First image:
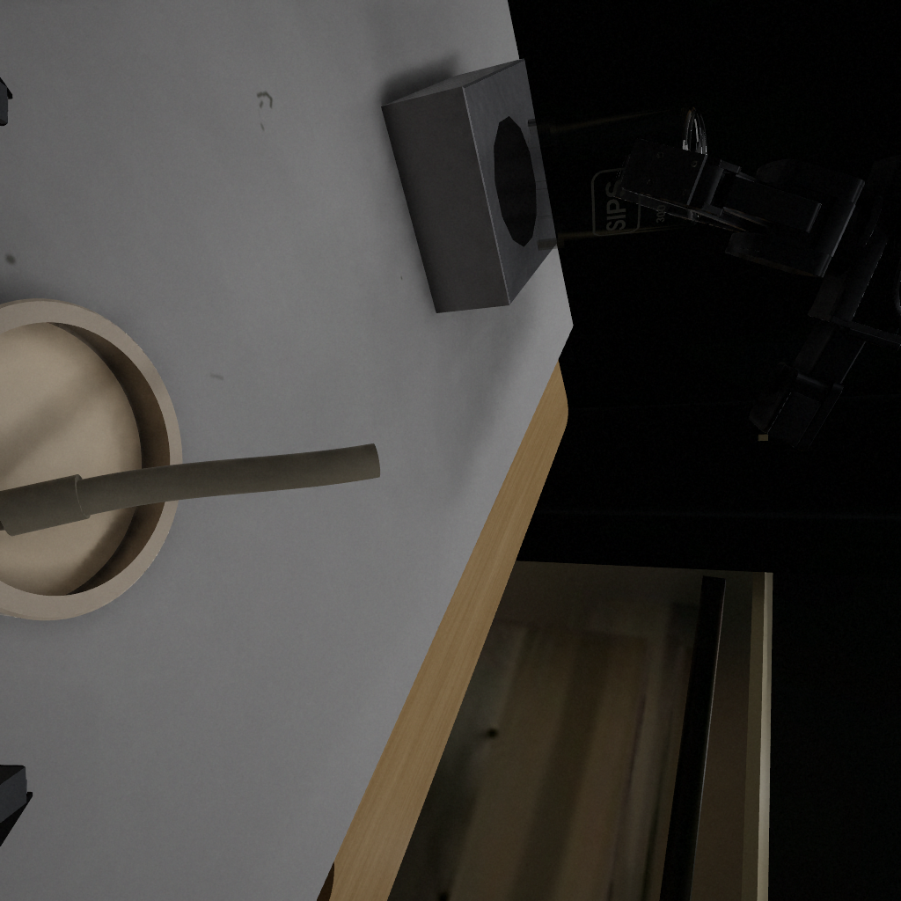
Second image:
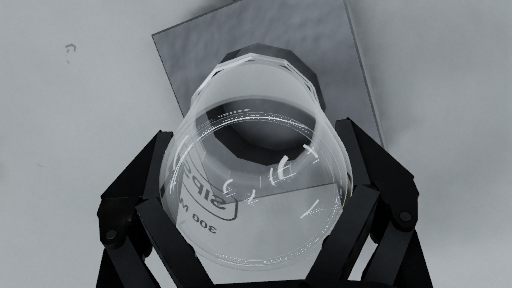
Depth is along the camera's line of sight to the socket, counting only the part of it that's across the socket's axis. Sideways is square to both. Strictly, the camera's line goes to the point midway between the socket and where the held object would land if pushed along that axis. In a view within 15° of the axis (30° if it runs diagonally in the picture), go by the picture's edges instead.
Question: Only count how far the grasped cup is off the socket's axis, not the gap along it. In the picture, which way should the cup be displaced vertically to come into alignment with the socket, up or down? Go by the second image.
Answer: Up

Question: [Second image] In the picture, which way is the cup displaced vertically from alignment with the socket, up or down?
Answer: Down

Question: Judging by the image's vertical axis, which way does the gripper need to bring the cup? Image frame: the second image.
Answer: Up

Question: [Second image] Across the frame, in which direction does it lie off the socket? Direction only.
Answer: left

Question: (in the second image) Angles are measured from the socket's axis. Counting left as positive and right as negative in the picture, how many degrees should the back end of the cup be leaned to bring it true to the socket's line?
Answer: 16.0°

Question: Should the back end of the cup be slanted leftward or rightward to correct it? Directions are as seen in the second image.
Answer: It should be slanted leftward.
